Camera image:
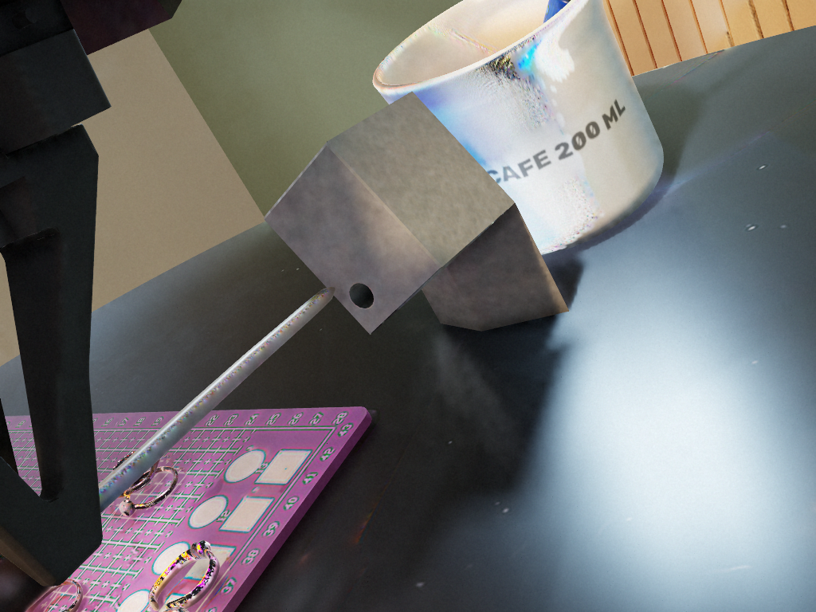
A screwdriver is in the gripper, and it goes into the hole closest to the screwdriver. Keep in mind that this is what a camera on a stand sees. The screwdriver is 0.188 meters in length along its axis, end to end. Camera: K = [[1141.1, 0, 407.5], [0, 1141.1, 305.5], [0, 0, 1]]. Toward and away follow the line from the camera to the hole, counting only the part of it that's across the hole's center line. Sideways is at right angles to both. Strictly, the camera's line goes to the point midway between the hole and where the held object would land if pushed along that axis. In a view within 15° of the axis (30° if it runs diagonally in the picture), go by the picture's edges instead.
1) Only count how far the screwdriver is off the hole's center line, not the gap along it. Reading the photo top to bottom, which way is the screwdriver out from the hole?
Toward the top

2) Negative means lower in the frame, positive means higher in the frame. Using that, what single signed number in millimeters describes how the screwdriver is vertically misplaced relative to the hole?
+6 mm

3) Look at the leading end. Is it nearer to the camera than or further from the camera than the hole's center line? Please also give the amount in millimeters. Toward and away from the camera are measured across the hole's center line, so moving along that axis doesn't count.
2 mm further

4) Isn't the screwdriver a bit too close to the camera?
No

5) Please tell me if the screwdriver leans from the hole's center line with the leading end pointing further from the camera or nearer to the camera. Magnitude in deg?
2.0° nearer

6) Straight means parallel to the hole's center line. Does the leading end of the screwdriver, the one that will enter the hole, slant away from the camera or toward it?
toward

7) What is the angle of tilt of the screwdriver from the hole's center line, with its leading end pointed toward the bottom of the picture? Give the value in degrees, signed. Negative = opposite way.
-1.6

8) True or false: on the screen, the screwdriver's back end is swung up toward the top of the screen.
False

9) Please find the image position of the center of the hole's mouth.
(361, 295)

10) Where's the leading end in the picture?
(334, 288)

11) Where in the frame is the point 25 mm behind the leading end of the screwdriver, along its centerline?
(280, 333)

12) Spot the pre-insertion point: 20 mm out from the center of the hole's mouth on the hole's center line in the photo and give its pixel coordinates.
(321, 328)

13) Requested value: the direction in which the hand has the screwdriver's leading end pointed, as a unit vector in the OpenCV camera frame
[0.48, -0.46, 0.75]

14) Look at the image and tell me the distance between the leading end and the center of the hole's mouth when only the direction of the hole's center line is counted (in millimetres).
5

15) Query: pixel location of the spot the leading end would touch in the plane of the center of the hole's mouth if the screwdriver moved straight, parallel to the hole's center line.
(343, 280)

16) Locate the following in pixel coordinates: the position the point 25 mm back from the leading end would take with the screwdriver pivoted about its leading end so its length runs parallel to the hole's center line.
(280, 330)

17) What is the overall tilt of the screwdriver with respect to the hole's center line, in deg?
2.6
